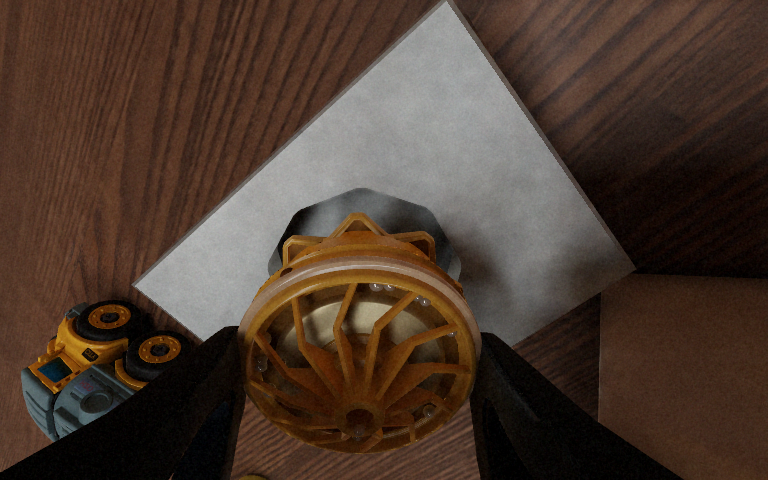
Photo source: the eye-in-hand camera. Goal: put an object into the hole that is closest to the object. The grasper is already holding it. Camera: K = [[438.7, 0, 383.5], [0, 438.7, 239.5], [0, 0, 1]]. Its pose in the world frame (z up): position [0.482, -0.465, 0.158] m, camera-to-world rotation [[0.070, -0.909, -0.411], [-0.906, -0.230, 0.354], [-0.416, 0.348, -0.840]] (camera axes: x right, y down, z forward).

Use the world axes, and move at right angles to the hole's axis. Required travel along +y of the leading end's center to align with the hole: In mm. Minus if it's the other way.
-0.4

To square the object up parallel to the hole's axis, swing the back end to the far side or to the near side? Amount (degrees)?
3° to the near side

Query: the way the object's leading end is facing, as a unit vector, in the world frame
[0.05, 0.44, -0.90]

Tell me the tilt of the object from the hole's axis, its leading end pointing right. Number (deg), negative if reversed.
-1

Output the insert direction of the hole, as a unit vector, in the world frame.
[0.00, 0.43, -0.90]

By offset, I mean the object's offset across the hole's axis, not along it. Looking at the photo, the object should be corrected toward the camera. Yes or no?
Yes

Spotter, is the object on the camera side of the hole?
No
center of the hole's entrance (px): (364, 280)
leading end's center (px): (361, 303)
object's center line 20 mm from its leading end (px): (359, 358)
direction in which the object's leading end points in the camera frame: [-0.02, -0.45, 0.89]
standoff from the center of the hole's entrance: 7.9 mm
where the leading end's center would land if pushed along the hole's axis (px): (362, 287)
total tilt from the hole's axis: 3°
